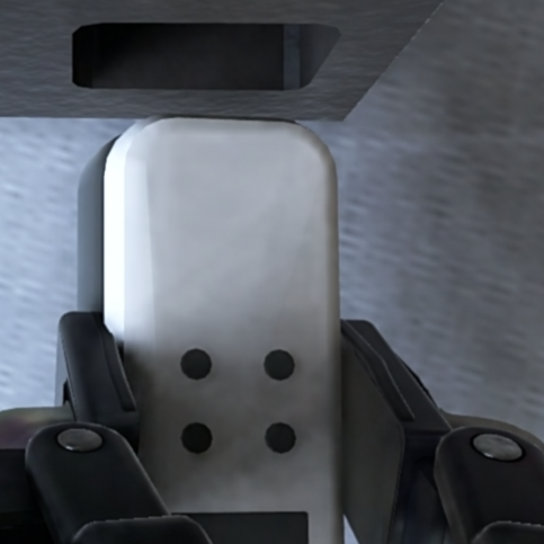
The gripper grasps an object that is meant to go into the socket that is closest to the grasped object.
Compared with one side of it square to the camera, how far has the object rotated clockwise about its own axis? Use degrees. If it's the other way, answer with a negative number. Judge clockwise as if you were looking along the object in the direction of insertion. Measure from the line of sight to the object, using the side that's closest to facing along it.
+20
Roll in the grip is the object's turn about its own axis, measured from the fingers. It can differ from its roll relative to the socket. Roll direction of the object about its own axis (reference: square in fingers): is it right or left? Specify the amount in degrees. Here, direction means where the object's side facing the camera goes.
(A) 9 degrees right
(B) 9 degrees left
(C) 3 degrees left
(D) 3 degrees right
A
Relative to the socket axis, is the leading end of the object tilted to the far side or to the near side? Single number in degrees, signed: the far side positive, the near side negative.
-5
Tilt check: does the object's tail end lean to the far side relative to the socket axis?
yes
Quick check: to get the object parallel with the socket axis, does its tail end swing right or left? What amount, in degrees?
1 degree left
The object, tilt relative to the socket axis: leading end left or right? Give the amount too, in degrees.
1 degree left
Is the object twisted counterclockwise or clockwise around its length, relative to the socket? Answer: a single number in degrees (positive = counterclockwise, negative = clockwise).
-13
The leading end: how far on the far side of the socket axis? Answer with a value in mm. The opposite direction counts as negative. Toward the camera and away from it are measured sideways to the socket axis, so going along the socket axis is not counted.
+16.3
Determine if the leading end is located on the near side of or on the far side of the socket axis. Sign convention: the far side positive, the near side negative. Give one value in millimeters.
+16.3
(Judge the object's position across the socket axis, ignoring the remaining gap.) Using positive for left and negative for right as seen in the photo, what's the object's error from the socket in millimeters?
-0.6 mm
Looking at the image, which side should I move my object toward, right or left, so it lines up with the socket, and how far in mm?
Left, 0.6 mm
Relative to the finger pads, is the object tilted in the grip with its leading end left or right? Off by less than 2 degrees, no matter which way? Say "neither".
neither
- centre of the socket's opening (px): (197, 59)
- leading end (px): (201, 128)
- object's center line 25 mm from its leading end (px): (202, 291)
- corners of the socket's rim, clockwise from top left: (71, 22), (349, 23), (304, 91), (72, 88)
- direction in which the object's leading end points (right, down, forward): [0.01, -1.00, 0.09]
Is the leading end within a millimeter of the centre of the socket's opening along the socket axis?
no
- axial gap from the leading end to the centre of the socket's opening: 5.4 mm
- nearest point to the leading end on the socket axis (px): (197, 96)
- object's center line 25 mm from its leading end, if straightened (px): (200, 290)
